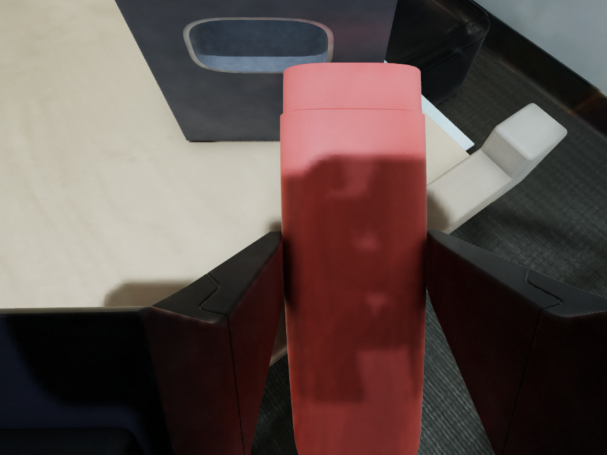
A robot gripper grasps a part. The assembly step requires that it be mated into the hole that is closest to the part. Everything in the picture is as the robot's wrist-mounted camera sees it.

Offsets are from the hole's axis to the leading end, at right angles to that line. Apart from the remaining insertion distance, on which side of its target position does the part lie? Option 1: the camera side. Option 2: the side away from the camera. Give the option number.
1

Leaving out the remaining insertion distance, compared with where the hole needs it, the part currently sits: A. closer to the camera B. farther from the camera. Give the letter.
A

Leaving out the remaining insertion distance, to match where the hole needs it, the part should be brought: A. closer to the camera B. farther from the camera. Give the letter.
B

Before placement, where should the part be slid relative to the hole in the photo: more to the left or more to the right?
It should be slid more to the left.

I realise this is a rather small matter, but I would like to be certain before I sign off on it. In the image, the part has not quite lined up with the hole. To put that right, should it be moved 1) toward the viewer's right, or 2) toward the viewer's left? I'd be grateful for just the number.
2

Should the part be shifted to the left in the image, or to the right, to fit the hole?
It should be shifted to the left.

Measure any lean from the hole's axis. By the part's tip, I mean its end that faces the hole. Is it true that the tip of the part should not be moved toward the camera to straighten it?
Yes

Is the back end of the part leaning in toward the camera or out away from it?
away

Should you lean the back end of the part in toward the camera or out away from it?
toward
